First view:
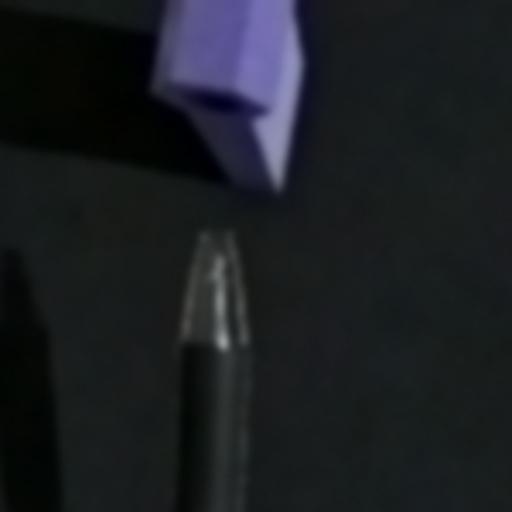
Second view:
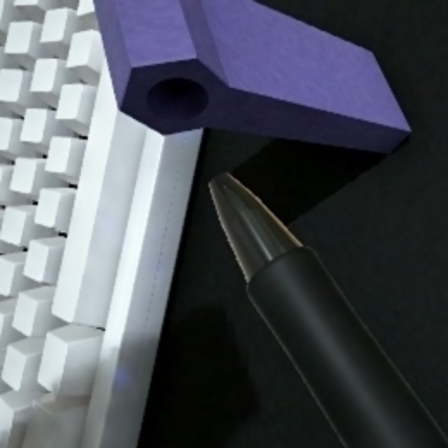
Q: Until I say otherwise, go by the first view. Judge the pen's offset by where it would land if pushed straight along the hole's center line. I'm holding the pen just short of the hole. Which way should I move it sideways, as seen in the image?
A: Left.
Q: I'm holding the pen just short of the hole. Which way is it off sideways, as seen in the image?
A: Right.
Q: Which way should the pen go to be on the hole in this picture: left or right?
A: left
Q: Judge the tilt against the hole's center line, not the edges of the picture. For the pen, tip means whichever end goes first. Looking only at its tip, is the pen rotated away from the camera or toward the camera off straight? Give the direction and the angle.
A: Toward the camera, 11°
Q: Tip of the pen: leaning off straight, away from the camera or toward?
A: Toward
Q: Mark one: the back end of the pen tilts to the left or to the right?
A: right
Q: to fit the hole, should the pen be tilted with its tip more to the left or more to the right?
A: right
